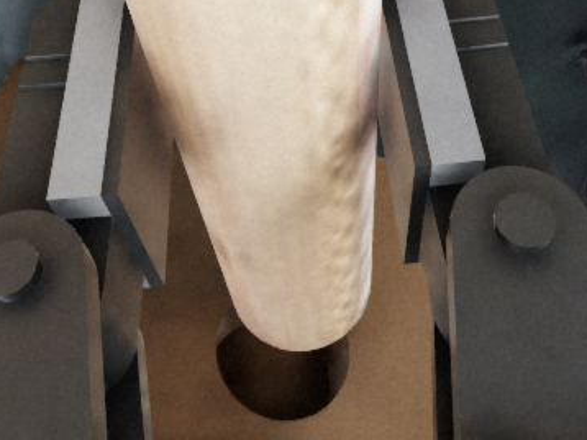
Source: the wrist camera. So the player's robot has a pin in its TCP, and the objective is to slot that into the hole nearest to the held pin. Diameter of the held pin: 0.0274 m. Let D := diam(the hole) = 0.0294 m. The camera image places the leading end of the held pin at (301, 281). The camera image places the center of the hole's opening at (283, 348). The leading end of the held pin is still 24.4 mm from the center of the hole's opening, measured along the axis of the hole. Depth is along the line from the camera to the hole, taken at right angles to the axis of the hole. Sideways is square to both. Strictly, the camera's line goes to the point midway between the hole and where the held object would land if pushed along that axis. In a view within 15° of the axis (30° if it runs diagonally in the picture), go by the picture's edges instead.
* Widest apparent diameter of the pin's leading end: 139 px
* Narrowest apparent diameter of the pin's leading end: 134 px
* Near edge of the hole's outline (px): (255, 413)
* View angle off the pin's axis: 21°
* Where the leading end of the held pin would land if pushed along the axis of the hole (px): (281, 328)
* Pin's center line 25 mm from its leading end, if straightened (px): (326, 220)
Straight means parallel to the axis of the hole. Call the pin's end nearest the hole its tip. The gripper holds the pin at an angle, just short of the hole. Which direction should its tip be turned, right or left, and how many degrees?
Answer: Left, 11 degrees
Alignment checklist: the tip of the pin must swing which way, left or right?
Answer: left
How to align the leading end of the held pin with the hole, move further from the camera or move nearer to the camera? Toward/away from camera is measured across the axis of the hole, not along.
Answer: Nearer
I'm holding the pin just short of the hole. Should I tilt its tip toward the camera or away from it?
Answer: Toward the camera.
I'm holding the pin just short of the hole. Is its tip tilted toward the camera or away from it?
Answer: Away from the camera.
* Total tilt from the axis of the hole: 14°
